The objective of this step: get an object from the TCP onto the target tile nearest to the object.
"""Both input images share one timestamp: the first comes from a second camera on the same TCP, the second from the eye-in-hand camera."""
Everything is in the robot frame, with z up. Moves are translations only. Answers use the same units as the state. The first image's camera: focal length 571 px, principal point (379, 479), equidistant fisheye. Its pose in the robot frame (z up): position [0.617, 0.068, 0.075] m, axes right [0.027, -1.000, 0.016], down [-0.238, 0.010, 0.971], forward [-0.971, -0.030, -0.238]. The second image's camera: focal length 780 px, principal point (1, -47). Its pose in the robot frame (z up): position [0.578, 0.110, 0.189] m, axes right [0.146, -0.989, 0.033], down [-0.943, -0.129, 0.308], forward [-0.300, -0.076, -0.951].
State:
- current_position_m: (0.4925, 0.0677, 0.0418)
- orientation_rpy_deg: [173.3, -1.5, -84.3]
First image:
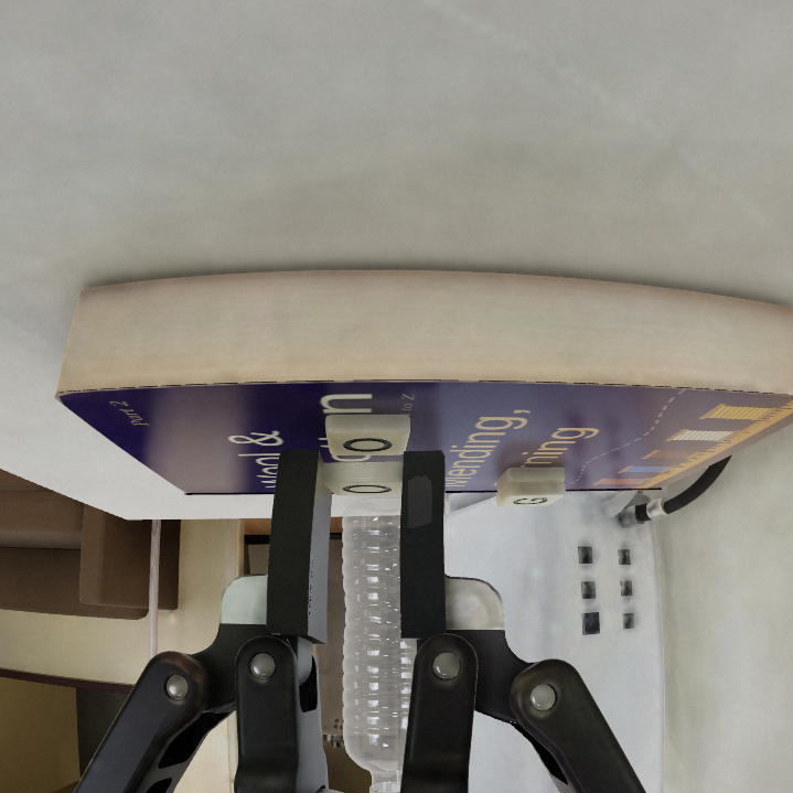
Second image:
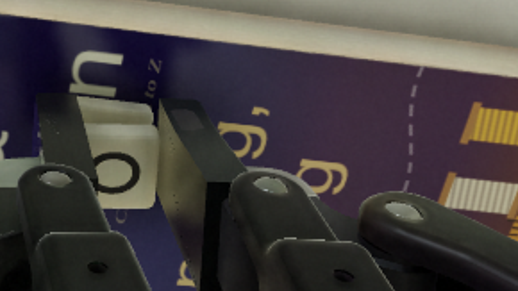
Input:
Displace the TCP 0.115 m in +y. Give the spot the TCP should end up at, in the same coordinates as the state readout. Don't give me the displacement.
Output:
(0.4925, 0.1827, 0.0418)
